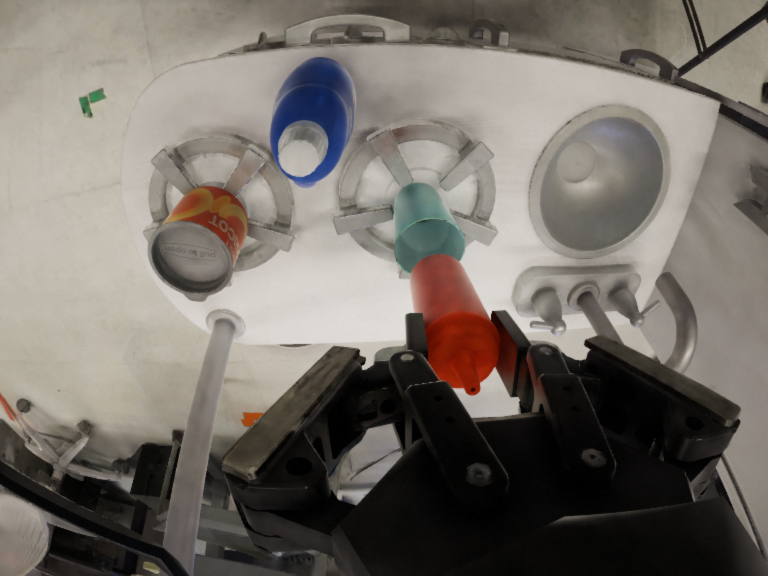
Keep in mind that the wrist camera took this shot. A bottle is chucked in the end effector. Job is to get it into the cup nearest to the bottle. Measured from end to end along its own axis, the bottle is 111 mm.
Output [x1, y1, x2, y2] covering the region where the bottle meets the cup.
[220, 140, 530, 450]
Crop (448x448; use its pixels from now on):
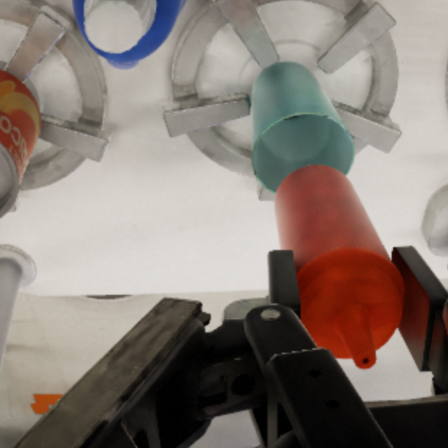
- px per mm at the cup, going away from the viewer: 1.7
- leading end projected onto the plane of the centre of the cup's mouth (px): (302, 157)
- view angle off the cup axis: 35°
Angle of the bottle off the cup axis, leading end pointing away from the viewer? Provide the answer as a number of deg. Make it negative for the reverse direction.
19
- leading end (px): (315, 203)
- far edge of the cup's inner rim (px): (314, 195)
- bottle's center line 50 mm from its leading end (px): (331, 254)
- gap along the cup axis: 34.4 mm
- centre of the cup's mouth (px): (303, 157)
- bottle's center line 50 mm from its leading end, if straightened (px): (338, 291)
